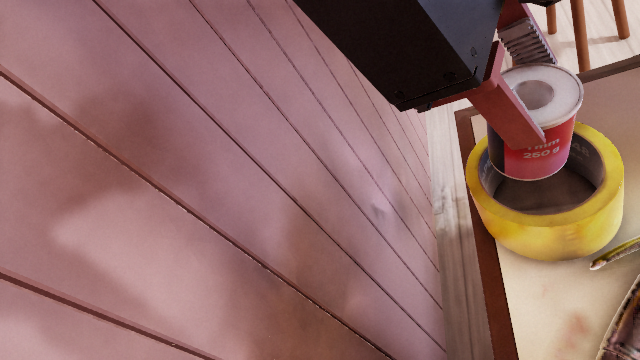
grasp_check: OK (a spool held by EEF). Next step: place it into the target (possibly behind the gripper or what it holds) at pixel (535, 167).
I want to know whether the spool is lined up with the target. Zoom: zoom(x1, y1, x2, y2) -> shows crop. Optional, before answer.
zoom(410, 70, 640, 300)
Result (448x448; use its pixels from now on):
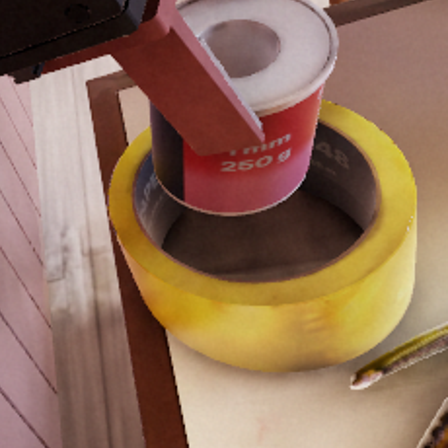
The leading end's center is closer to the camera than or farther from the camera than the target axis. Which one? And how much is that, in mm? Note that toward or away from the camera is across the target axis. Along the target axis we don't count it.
Farther, 10.3 mm
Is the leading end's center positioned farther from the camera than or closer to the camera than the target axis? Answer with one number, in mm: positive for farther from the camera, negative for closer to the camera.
10.3
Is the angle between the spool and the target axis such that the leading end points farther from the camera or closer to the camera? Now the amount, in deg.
Farther, 3.6 deg
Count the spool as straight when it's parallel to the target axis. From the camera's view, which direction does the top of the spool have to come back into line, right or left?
Left
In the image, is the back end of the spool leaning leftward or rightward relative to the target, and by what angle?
Rightward, 8.5°
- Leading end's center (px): [227, 158]
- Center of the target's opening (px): [244, 189]
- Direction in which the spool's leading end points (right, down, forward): [0.36, 0.55, 0.75]
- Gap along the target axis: 7.4 mm
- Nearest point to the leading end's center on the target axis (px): [242, 177]
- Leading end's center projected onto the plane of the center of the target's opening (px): [230, 170]
